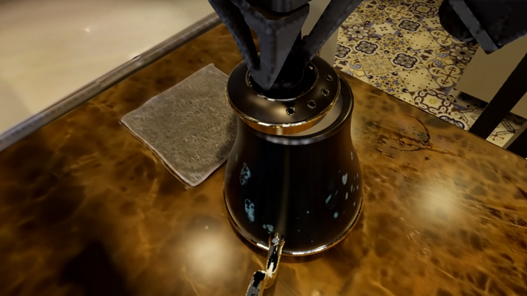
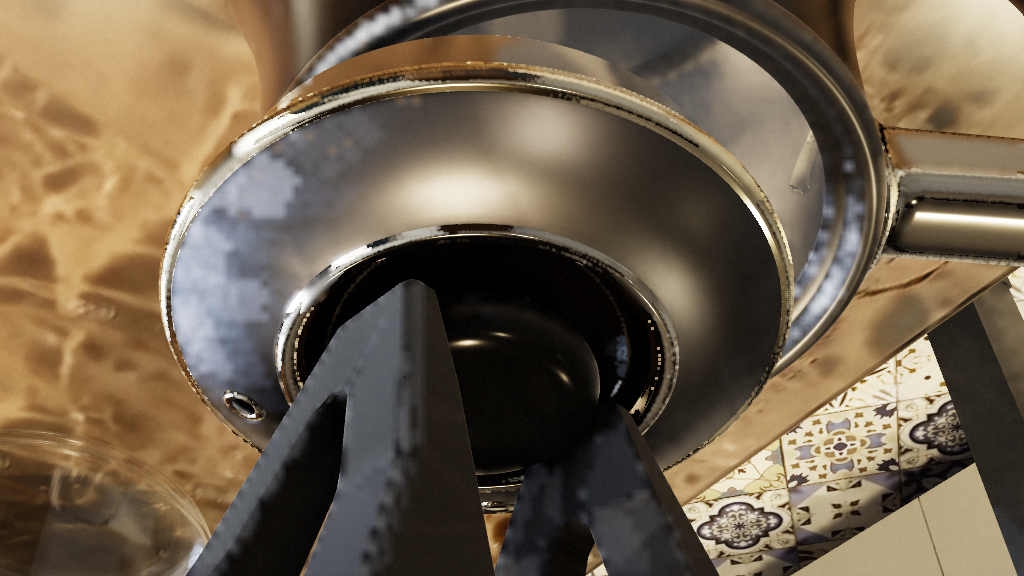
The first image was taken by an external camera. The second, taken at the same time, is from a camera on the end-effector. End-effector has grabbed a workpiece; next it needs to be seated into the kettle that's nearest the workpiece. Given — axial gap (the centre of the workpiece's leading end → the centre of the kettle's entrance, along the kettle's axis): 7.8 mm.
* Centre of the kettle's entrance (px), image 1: x=293, y=95
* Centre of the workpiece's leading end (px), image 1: x=282, y=98
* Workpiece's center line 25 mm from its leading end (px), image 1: x=281, y=71
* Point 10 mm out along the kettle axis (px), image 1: x=293, y=85
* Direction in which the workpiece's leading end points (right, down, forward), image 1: [0.07, 0.60, 0.80]
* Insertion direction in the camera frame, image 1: [0.07, 0.60, 0.80]
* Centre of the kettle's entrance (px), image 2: x=567, y=253
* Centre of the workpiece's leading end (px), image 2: x=479, y=253
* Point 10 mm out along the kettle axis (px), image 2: x=571, y=302
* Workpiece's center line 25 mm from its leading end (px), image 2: x=477, y=394
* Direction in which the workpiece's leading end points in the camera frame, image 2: [-0.01, -0.70, 0.71]
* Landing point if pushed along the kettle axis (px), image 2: x=479, y=215
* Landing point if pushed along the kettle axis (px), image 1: x=282, y=106
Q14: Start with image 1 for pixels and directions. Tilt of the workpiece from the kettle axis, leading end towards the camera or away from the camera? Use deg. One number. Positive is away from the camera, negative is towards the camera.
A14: 0
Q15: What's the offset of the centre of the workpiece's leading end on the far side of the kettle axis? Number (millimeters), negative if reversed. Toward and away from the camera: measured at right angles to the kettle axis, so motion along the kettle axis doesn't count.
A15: -12.0
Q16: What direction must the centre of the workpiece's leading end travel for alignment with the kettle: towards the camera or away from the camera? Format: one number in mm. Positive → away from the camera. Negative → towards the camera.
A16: 12.0
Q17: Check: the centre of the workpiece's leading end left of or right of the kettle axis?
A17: Left
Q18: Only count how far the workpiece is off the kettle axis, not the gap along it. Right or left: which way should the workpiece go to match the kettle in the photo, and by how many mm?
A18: Right, 8.6 mm
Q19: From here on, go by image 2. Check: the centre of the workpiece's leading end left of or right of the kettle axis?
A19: Left
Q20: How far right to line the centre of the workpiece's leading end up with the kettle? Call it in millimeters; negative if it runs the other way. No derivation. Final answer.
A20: 12.4
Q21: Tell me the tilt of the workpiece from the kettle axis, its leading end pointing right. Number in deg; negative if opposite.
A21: 0
